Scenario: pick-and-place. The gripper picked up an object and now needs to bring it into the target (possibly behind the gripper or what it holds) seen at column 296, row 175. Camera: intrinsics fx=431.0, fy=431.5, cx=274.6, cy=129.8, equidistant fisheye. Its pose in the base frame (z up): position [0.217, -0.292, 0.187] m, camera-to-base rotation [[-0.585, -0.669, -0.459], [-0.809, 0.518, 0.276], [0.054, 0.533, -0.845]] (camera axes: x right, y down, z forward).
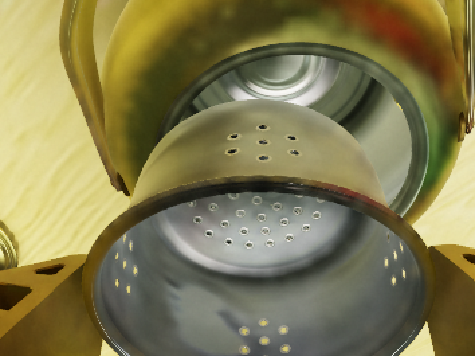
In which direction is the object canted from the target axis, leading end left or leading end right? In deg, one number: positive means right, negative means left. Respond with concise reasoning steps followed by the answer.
Leading end at x=258, y=199
30 mm back along its center line: x=260, y=280
If it were straight, that would be at x=261, y=285
The difference has a component of 0.4 px left
At about 4.41 px/mm, that's 0.4 / 4.41 = 0.1 mm
Its back end leans asin(0.1 / 30) = 0° that way
Answer: 0

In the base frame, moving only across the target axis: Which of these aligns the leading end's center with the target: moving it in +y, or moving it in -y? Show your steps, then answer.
Move right ≈ 11.3 mm, along [-0.52, -0.85, 0.00]
Move away from the camera ≈ -3.4 mm, along [-0.85, 0.52, 0.00]
y: 11.3 × -0.85 + -3.4 × 0.52 = -11.4 mm
Answer: -y

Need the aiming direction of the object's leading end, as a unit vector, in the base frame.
[-0.06, 0.03, -1.00]

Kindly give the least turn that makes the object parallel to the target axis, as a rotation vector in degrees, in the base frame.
[-2, -3, 0]

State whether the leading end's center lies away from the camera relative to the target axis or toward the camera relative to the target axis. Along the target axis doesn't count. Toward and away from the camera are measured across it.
away

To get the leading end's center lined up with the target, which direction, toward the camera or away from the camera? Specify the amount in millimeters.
3.4 mm toward

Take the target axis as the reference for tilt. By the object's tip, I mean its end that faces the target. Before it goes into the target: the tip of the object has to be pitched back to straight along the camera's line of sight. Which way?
Toward the lens

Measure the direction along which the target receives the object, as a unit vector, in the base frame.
[0.00, 0.00, -1.00]

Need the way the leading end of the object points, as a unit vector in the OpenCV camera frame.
[-0.05, -0.48, 0.88]

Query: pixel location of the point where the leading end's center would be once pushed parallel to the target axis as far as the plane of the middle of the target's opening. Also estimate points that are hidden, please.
x=257, y=187
